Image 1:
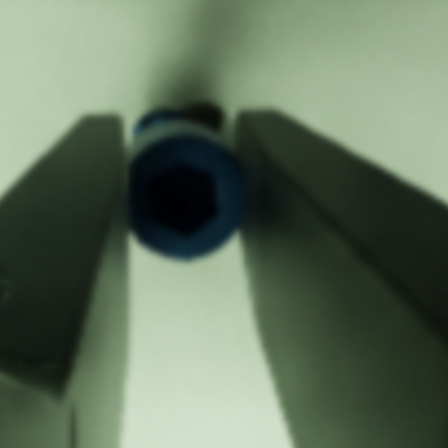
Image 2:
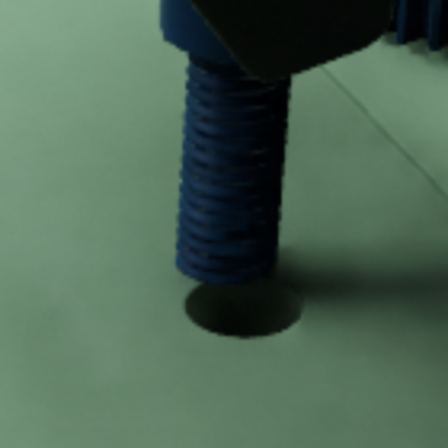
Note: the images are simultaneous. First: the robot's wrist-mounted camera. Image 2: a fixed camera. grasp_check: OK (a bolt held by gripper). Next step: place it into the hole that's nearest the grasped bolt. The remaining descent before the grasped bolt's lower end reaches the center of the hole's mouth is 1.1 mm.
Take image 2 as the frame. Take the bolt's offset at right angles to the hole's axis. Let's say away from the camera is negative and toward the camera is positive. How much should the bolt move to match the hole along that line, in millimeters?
+4.9 mm

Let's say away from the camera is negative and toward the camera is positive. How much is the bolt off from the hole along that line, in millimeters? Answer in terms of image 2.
-4.9 mm

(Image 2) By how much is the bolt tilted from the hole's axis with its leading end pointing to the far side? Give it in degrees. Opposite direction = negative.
-0.6

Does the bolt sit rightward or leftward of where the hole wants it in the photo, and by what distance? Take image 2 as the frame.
Leftward, 1.5 mm

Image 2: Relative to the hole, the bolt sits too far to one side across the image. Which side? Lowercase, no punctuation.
left

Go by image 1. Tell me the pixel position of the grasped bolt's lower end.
[163, 139]

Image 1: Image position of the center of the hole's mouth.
[203, 137]

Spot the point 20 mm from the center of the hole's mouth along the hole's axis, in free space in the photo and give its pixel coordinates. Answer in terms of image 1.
[222, 181]

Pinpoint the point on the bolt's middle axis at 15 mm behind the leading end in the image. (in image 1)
[172, 167]

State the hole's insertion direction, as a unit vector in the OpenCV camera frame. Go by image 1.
[-0.03, -0.10, 0.99]

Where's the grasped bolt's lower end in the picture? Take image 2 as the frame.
[225, 261]

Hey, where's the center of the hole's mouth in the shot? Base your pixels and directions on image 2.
[243, 305]

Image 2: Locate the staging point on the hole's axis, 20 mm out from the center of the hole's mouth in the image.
[250, 78]

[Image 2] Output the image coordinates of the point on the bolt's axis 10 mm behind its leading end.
[232, 150]

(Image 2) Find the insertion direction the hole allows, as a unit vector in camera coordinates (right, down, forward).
[0.04, 0.84, 0.54]

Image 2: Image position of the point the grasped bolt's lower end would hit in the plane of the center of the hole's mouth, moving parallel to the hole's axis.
[225, 273]

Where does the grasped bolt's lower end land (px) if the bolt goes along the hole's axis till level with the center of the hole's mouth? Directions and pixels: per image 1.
[162, 137]
